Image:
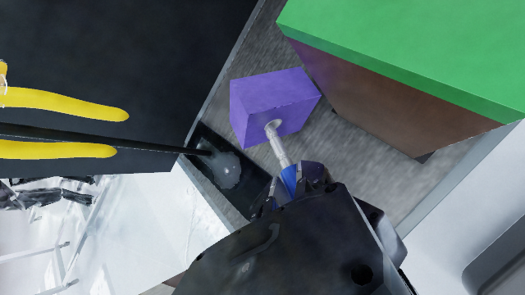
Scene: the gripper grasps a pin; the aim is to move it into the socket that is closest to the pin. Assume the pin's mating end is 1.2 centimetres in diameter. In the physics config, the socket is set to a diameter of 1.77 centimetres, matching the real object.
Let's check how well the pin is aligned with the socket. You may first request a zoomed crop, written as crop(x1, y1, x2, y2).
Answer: crop(240, 90, 340, 190)
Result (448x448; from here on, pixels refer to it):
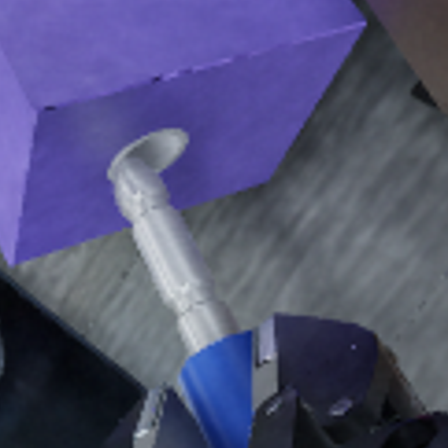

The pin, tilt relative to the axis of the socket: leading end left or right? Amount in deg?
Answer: Right, 1.5 degrees

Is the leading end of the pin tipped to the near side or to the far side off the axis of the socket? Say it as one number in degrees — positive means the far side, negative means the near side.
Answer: +7.3

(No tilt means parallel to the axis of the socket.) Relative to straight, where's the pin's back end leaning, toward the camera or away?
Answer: It's leaning toward the camera.

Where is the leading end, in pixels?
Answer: (126, 165)

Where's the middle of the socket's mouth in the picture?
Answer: (148, 157)

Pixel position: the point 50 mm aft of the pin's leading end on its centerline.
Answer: (214, 339)

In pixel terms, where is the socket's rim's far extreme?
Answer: (154, 170)

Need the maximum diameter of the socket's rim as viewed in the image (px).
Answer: 72 px

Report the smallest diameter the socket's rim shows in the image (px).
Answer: 31 px

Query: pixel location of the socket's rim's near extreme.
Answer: (140, 142)

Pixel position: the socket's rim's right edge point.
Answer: (179, 139)

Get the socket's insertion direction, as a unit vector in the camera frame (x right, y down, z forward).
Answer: [-0.42, -0.83, 0.36]

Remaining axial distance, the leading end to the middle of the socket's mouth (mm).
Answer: 1 mm

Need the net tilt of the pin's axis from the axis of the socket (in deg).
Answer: 7.5 degrees
